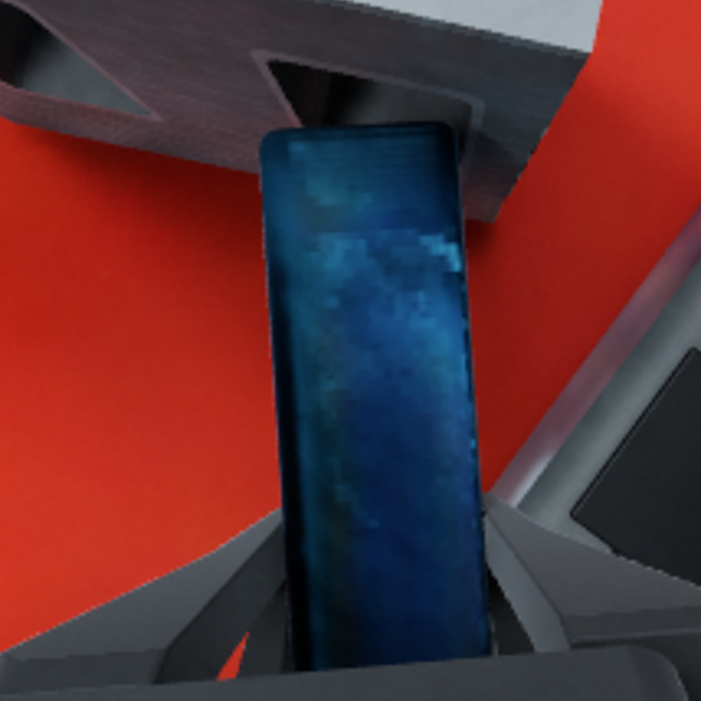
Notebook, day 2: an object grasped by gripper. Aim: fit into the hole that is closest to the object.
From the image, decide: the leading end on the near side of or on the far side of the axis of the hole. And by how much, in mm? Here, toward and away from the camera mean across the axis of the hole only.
Can't tell exactly from this view: probably between 3.0 mm to the near side and 11.0 mm to the far side. I'd look again from closer, or from another side.
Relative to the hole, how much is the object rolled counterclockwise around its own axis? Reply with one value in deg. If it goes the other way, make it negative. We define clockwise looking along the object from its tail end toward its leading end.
-1.3
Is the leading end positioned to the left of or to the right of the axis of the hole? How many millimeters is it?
1.6 mm left
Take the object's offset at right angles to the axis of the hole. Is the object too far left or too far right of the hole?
left
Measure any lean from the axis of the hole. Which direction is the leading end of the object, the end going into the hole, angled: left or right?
left
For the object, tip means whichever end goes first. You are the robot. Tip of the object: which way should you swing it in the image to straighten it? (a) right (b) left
a
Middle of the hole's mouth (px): [380, 131]
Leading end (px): [366, 160]
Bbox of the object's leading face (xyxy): [258, 114, 452, 191]
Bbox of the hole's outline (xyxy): [262, 56, 474, 181]
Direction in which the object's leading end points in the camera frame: [-0.07, -1.00, 0.00]
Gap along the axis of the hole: 5.8 mm
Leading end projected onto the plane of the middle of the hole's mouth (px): [371, 132]
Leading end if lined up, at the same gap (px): [374, 159]
